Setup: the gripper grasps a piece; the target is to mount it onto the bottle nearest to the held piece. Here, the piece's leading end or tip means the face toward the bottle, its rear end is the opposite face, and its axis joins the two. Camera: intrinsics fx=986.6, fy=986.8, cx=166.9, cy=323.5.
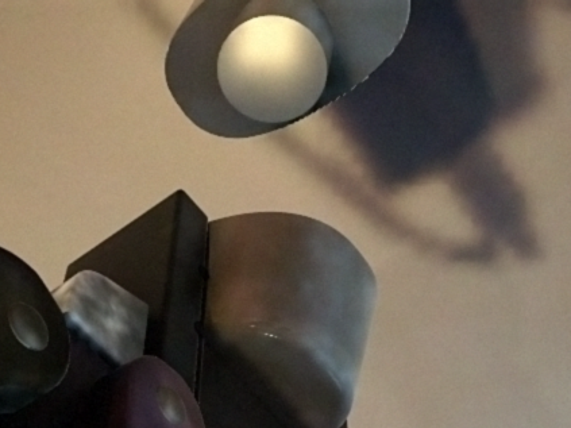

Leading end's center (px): (228, 301)
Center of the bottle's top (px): (271, 70)
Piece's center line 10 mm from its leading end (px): (210, 351)
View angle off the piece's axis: 47.6°
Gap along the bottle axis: 37.1 mm
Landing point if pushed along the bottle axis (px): (261, 187)
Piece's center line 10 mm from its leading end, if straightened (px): (217, 341)

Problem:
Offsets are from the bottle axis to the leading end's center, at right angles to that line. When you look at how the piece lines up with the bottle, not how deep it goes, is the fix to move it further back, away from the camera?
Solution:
No

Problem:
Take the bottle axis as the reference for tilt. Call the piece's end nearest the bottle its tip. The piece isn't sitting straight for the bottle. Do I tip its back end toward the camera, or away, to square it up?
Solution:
Toward

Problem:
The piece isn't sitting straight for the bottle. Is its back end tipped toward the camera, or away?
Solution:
Away
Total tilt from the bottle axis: 13.6°
